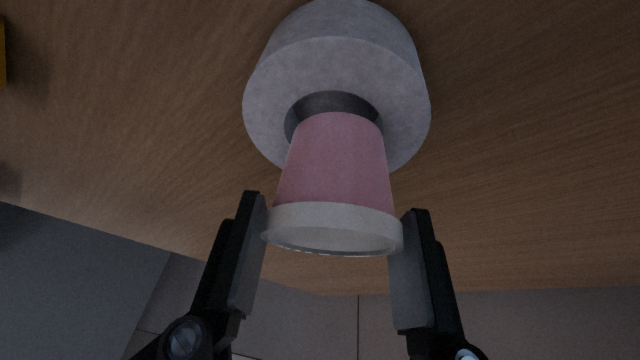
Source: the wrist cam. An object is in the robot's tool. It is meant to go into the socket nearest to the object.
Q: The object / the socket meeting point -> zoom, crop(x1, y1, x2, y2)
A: crop(160, 40, 450, 330)
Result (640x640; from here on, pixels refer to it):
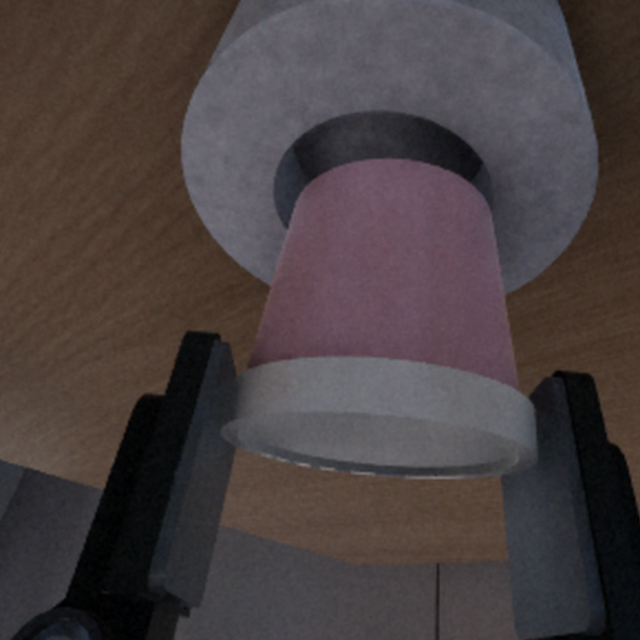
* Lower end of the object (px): (391, 227)
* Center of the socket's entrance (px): (381, 208)
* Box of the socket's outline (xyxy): [273, 111, 493, 277]
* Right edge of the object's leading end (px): (489, 234)
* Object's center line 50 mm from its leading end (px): (375, 453)
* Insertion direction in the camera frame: [0.11, -0.81, 0.57]
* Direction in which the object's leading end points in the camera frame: [0.09, -0.90, 0.44]
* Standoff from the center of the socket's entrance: 5 mm
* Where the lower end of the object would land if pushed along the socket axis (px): (392, 212)
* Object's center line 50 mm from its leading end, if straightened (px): (372, 440)

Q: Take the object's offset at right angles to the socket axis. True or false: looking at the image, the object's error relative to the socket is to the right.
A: True

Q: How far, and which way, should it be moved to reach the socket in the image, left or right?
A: 3 mm left

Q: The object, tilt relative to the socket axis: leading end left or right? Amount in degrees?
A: Left, 1.0 deg

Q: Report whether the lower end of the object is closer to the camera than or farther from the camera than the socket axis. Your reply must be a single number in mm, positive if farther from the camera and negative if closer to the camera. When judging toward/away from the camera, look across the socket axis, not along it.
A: 1

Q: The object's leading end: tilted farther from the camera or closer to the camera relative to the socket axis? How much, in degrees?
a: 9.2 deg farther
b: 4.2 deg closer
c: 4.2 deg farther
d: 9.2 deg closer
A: d
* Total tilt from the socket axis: 9.3 deg
